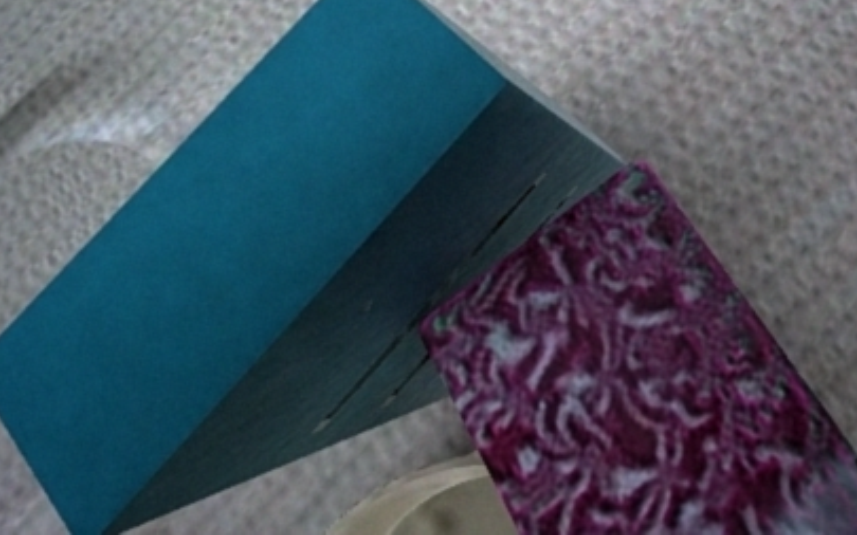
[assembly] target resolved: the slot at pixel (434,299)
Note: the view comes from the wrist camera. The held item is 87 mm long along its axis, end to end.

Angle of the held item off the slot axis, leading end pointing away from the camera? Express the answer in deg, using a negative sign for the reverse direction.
2
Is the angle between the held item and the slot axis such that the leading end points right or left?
Right
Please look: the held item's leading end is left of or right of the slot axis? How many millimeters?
Right, 20.4 mm
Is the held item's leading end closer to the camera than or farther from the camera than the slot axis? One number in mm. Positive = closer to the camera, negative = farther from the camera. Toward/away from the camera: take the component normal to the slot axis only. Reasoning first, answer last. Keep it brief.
Leading end at (528, 239), slot at (434, 299)
Gap along the axis ≈ 5.7 mm
Pushed straight in, it lands at (509, 221)
Its miss has a component of 5.1 px closer to the camera
Scale that way ≈ 1.62 px/mm
Offset = 5.1 / 1.62 = 3.1 mm
Final answer: 3.1
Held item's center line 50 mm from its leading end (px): (669, 474)
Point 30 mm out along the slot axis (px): (538, 412)
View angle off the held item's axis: 71°
